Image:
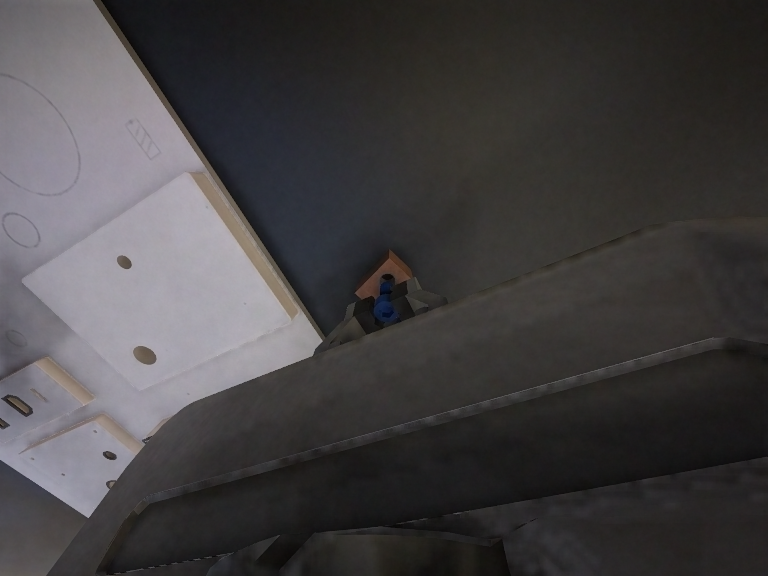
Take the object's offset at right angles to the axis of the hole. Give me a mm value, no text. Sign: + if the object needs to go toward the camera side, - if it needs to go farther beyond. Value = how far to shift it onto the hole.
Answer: 3.3

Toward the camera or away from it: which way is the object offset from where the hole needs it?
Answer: Away

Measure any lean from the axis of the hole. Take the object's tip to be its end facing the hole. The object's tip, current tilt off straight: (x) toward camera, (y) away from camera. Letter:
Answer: x
